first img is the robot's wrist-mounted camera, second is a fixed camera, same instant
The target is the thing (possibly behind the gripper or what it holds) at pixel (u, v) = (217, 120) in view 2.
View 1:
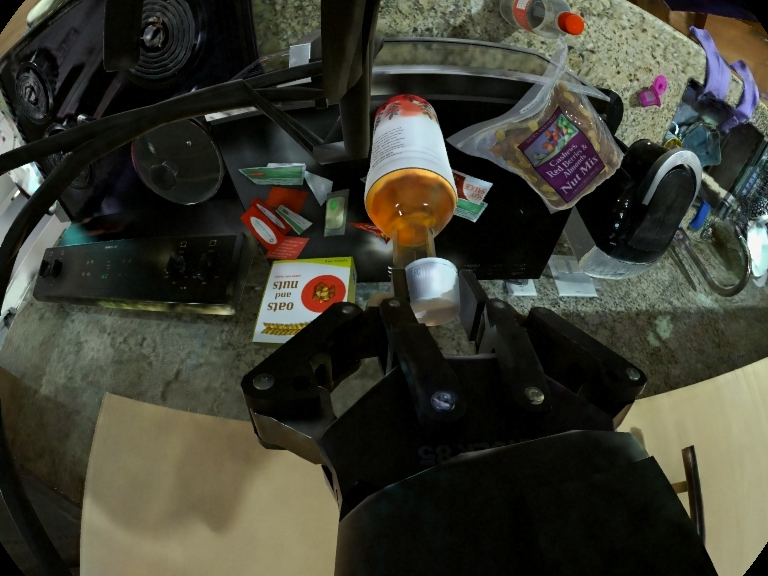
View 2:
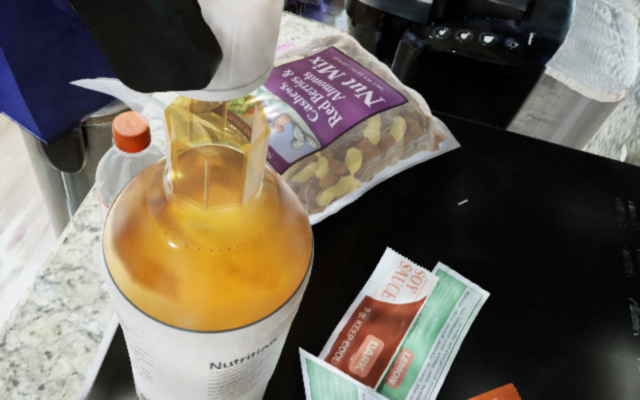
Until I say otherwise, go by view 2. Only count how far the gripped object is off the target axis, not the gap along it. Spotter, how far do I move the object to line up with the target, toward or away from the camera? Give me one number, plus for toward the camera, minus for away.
+8.5 mm
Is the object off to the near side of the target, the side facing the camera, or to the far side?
far
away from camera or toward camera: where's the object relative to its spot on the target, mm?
away from camera, 8.5 mm
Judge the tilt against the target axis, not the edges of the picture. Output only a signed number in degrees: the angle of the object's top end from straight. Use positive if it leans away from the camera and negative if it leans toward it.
-3
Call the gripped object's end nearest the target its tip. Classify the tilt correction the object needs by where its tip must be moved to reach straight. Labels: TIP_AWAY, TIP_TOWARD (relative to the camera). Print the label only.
TIP_TOWARD
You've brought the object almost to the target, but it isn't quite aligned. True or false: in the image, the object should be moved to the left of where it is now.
False
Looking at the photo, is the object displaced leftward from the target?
Yes
